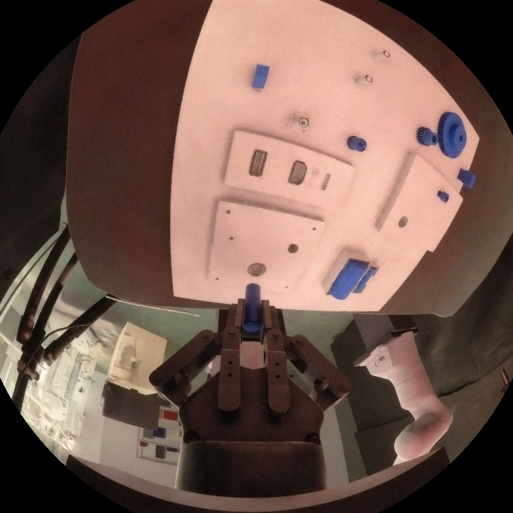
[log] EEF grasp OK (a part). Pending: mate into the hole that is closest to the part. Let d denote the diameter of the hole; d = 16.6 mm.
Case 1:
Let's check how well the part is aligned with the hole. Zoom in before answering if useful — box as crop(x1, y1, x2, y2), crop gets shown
crop(190, 240, 310, 360)
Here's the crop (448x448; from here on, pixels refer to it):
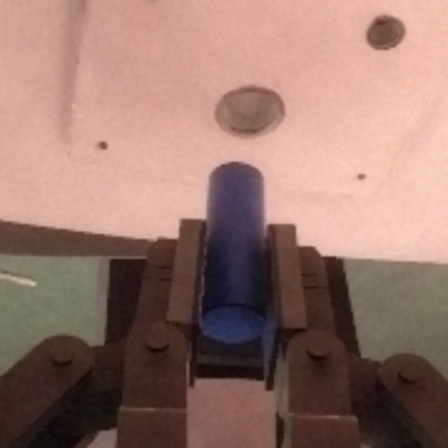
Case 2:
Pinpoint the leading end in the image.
[236, 181]
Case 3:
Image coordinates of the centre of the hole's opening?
[250, 112]
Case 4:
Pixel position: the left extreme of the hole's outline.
[223, 114]
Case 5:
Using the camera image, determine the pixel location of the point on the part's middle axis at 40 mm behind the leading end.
[233, 294]
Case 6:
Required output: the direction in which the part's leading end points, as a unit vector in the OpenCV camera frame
[0.00, -0.55, 0.83]
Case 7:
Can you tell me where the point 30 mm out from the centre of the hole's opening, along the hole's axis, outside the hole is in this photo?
[257, 183]
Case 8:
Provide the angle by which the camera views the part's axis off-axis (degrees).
43.1 deg
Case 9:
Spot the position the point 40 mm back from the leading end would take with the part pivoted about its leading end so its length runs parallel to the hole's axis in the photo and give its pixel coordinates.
[245, 301]
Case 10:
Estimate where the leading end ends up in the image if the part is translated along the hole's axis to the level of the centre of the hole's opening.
[230, 107]
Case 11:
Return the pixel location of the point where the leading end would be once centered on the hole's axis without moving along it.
[257, 186]
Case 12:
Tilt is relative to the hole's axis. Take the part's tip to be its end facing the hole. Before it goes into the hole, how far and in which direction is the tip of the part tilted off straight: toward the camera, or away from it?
5.2° away from the camera
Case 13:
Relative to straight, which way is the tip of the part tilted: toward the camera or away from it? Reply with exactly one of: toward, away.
away
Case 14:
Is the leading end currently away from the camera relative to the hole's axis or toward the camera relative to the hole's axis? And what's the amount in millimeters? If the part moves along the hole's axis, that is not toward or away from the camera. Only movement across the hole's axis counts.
toward, 2.7 mm
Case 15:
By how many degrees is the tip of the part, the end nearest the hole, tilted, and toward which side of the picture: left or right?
3.8° to the right
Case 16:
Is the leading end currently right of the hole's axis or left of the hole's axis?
left
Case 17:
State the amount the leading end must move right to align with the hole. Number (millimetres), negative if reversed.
5.9
